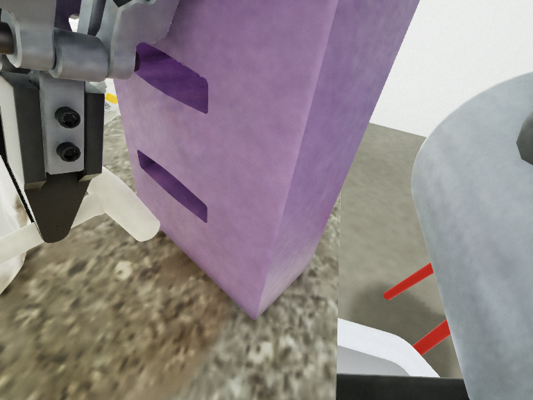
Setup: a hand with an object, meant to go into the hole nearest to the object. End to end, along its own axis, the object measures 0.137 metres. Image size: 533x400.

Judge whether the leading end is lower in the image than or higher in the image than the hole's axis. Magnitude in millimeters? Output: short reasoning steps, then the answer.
Leading end at [128, 187], hole at [169, 184]
Gap along the axis ≈ 16.7 mm
Pushed straight in, it lands at [161, 174]
Its miss has a component of 12.4 px toward the top of the picture
Scale that way ≈ 2.15 px/mm
Offset = 12.4 / 2.15 = 5.8 mm
Final answer: 5.8 mm higher

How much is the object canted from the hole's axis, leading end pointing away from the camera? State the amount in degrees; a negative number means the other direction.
-3

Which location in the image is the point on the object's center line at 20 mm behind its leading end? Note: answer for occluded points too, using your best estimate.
[80, 210]

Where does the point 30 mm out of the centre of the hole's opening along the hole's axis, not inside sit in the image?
[105, 212]

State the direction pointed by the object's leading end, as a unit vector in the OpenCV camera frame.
[0.66, -0.49, 0.57]

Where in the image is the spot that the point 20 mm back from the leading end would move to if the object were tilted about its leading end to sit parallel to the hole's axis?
[79, 207]
